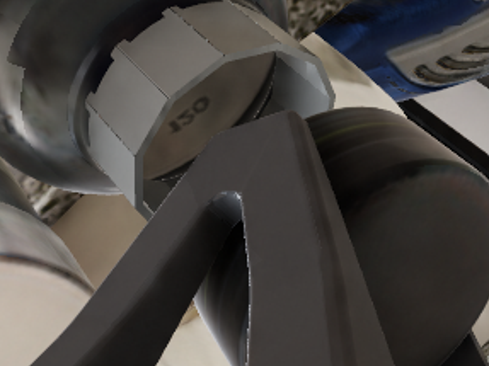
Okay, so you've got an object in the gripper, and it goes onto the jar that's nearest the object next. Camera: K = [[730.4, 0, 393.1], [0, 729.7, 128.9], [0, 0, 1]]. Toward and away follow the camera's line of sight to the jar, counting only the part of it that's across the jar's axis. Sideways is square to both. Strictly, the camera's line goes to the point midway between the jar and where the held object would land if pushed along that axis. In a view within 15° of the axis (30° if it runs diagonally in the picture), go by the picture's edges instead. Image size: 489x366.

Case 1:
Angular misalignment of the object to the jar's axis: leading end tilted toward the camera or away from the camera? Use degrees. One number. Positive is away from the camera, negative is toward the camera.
+13
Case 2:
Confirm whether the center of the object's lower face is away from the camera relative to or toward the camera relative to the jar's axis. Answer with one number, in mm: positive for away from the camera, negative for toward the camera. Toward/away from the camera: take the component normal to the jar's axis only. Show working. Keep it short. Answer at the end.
Leading end at (323, 231), jar at (242, 148)
Gap along the axis ≈ 20.0 mm
Pushed straight on, it lands at (255, 164)
Its miss has a component of 21.1 px away from the camera
Scale that way ≈ 3.58 px/mm
Offset = 21.1 / 3.58 = 5.9 mm
So: +5.9
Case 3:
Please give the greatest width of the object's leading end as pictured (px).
286 px
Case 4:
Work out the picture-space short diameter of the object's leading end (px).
196 px
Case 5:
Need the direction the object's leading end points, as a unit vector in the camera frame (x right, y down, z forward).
[-0.55, -0.44, 0.71]
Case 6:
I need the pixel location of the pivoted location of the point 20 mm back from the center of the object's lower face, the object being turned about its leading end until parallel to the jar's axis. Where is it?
(403, 309)
